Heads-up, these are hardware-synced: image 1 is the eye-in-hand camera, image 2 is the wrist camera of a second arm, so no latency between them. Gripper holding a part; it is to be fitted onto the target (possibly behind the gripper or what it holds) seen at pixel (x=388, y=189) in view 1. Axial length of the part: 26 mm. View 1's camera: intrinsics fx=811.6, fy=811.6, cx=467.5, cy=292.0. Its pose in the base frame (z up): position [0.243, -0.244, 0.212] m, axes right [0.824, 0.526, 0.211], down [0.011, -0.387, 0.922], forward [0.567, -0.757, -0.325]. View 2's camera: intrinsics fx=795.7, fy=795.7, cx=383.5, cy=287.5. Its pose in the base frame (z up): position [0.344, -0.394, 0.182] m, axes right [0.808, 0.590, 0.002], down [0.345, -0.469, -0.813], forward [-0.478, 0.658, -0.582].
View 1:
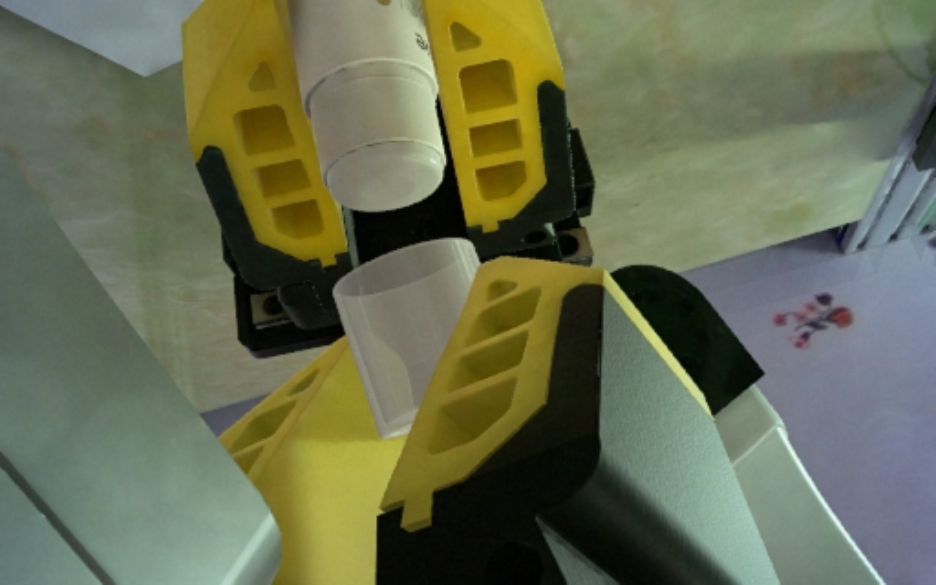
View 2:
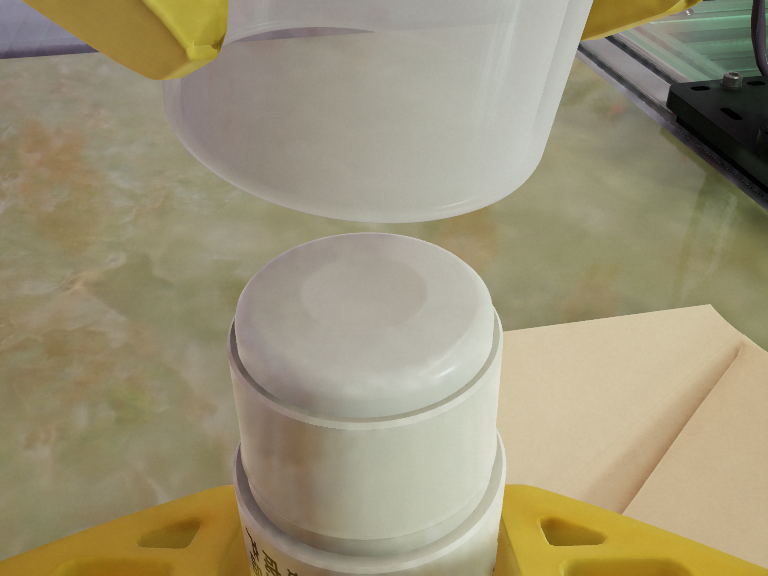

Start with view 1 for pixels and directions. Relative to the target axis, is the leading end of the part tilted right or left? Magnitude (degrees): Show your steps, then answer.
Leading end at (403, 268)
10 mm back along its center line: (422, 322)
If it were straight, that would be at (414, 322)
The difference has a component of 8.2 px right
At about 5.93 px/mm, that's 8.2 / 5.93 = 1.4 mm
Its tail end leans asin(1.4 / 10) = 8° that way, so its leading end points left
So: 8 deg left
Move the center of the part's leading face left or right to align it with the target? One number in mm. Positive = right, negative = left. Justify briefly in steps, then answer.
Leading end at (403, 268), target at (388, 189)
Gap along the axis ≈ 15.2 mm
Pushed straight on, it lands at (387, 190)
Its miss has a component of 1.8 px left
Scale that way ≈ 5.63 px/mm
Offset = 1.8 / 5.63 = 0.3 mm
So: 0.3
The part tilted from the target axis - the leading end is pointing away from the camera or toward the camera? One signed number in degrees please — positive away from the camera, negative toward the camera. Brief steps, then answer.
If it were straight, the part would be seen about 68° from end-on
It's seen about 75° from end-on
Its tail end leans 75 - 68 = 7° away from the camera, so its leading end points toward the camera
So: -7
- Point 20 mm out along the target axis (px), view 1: (409, 293)
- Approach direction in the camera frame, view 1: [-0.21, -0.92, 0.32]
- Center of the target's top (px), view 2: (365, 289)
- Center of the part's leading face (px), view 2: (358, 108)
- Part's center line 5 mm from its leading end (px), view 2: (367, 39)
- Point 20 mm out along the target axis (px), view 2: (362, 37)
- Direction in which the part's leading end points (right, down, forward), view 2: [-0.13, 0.73, 0.68]
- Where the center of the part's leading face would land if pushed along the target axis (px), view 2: (361, 290)
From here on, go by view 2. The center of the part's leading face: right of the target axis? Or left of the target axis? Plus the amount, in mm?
0.3 mm left
